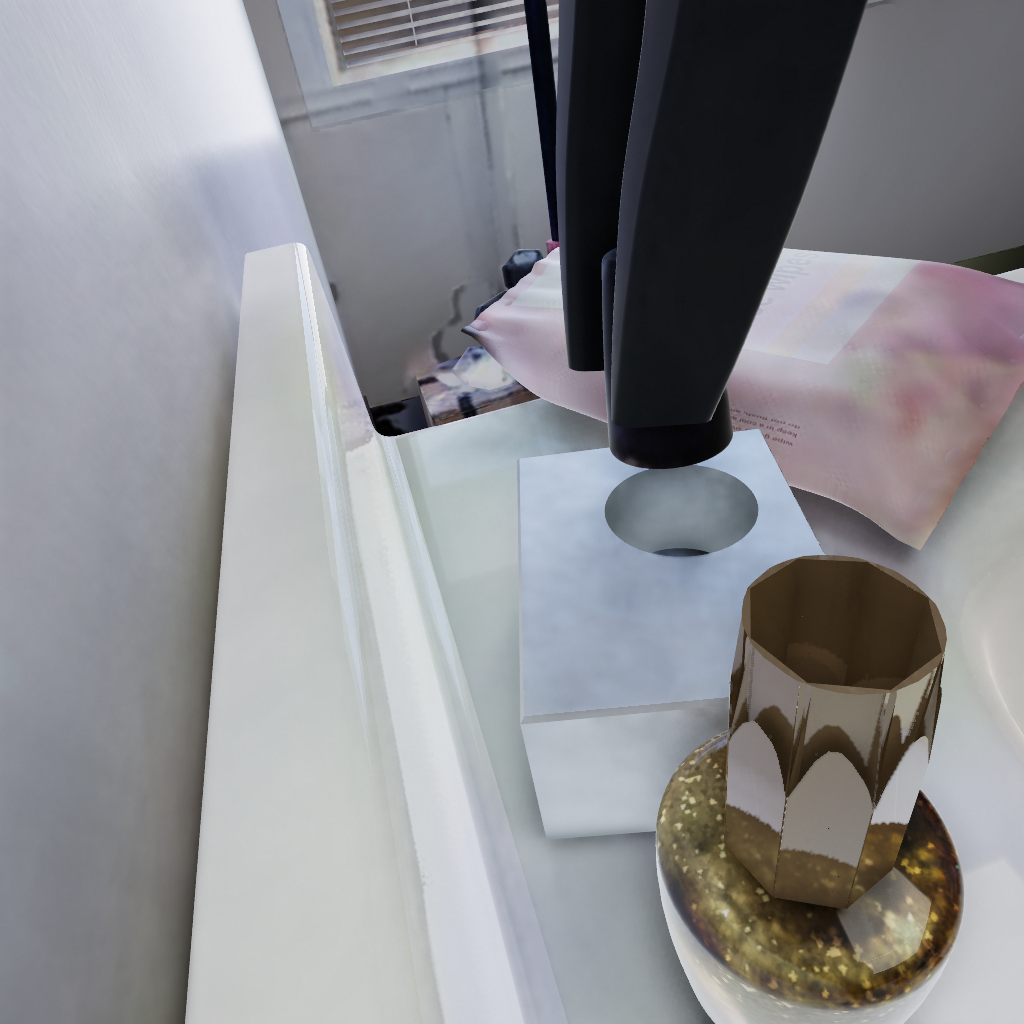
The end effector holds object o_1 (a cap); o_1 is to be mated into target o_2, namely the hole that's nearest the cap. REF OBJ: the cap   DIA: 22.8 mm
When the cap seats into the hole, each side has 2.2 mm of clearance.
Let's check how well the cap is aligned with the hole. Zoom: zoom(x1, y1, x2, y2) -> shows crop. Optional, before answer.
zoom(460, 320, 790, 650)
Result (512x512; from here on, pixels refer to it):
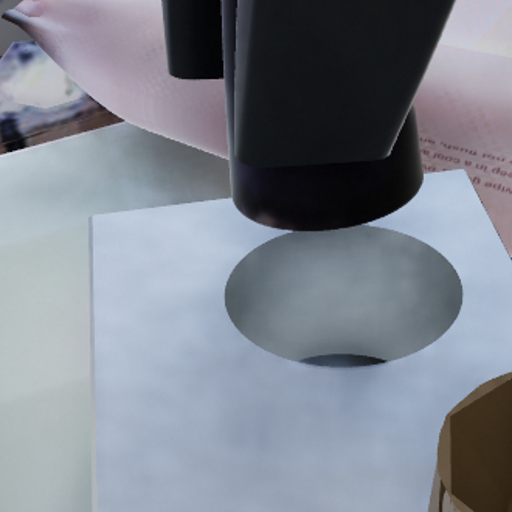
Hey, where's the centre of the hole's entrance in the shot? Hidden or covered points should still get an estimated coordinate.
(340, 290)
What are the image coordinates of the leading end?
(326, 187)
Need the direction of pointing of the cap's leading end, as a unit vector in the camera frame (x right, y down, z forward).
[0.20, 0.84, 0.50]
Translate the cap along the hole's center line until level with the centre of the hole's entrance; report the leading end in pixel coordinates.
(327, 236)
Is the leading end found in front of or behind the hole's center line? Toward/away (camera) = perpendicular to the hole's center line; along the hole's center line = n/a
behind
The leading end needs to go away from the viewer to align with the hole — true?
no
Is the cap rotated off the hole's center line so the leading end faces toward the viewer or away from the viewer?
toward
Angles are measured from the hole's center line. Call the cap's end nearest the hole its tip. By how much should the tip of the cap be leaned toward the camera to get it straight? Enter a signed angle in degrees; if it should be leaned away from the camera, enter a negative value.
-6°
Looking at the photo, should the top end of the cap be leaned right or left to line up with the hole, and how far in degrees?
Right, 4°
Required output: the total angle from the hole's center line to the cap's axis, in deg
7
